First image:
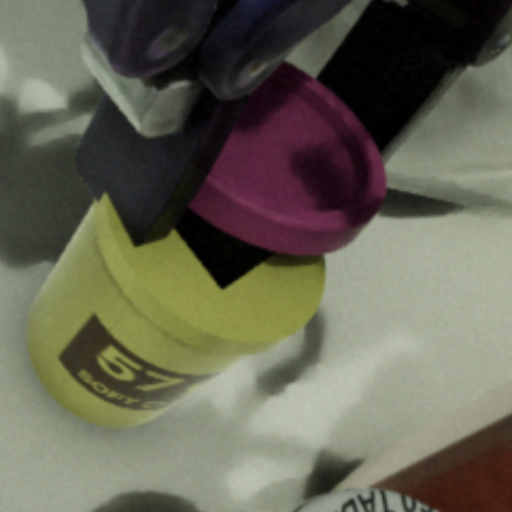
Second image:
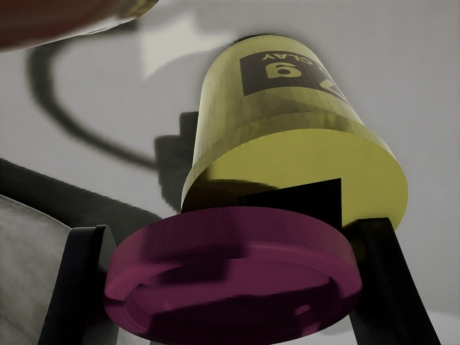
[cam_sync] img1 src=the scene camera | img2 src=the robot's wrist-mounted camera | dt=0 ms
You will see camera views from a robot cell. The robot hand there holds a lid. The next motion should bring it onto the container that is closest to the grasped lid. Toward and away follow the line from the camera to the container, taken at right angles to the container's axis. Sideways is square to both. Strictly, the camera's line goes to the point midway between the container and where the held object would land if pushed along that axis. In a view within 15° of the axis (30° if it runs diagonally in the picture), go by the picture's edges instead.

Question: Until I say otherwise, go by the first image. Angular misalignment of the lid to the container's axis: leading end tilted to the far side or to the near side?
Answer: near side

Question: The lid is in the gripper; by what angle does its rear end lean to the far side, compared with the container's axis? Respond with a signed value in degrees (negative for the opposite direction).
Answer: +4

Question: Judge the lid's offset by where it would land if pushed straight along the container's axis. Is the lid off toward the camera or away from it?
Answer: away

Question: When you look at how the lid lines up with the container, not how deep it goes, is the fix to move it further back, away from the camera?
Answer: No
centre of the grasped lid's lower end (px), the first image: (253, 150)
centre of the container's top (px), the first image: (221, 224)
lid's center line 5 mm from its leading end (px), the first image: (265, 131)
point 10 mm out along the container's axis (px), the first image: (250, 194)
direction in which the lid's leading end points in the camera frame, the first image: [-0.41, 0.70, 0.58]
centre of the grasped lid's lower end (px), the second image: (232, 276)
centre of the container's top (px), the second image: (293, 221)
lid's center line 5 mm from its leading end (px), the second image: (233, 299)
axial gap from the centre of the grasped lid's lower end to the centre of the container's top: 0.0050 m
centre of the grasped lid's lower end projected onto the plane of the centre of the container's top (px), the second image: (230, 256)
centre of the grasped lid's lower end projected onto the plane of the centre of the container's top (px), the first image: (239, 165)

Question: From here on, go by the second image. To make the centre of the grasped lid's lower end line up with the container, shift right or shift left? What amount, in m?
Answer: 0.0141 m right
